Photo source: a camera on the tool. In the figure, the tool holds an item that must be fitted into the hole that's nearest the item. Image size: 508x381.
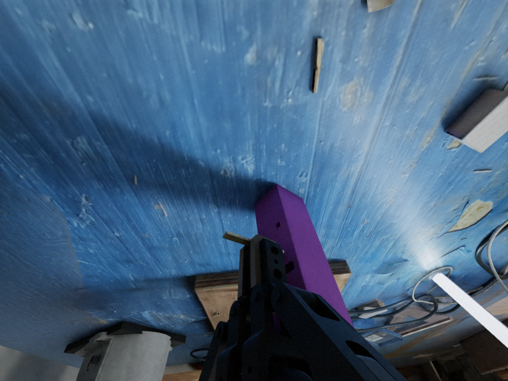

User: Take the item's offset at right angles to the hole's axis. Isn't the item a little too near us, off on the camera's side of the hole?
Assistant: No
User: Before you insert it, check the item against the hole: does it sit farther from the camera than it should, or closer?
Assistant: Farther
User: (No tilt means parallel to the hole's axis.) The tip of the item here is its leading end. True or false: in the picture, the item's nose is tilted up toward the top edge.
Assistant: True
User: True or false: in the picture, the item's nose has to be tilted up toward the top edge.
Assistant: False
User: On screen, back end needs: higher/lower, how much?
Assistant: Higher, 2°
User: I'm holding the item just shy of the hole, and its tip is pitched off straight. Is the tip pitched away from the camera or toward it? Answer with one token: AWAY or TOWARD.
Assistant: TOWARD
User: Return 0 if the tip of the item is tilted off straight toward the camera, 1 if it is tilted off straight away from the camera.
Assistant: 0
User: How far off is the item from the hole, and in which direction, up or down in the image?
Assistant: 8.4 mm up
